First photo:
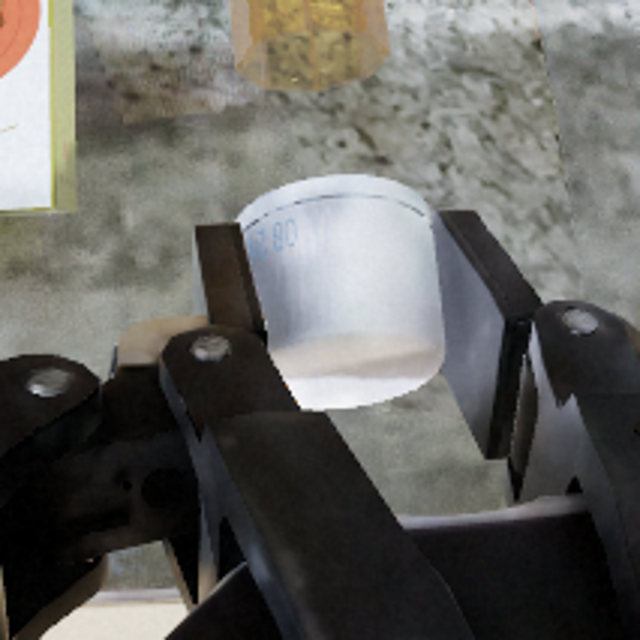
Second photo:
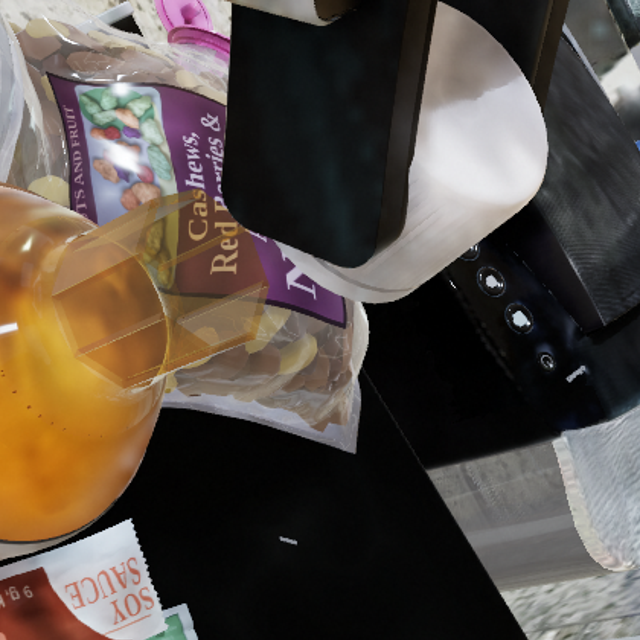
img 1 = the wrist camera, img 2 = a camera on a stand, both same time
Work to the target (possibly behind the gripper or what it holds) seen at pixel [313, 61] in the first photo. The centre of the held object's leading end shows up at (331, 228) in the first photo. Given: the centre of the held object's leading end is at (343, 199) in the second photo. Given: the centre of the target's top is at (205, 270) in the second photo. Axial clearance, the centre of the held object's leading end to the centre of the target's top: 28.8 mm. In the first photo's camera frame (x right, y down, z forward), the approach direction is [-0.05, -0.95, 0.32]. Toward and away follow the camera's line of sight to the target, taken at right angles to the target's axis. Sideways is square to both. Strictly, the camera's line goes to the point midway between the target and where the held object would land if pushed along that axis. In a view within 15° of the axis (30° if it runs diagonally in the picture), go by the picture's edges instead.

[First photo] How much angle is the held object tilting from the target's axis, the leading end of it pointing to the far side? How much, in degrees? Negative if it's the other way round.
13

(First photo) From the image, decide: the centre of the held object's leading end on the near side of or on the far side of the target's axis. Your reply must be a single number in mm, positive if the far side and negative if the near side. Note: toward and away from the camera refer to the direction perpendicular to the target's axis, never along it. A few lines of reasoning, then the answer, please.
The first photo: leading end at (331, 228), target at (313, 61)
The second photo: leading end at (343, 199), target at (205, 270)
Let g be the gap along the axis, d the offset away from the first photo's camera, and s the offset to the right in the first photo
s ≈ -0.2 mm
In the first photo it looks 25.6 mm out along the axis: 0.9 g + 0.43 d = 25.6
In the second photo it looks -0.8 mm across the axis (down is positive): 0.96 d - 0.27 s = -0.8
Solving: g = 28.9 mm, d = -0.9 mm
Answer: -0.9
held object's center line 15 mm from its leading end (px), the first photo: (340, 316)
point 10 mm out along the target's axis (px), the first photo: (320, 118)
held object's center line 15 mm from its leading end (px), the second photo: (413, 137)
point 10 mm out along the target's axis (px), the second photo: (251, 248)
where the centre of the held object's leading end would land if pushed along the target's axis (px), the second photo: (201, 266)
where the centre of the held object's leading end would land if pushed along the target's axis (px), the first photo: (311, 59)
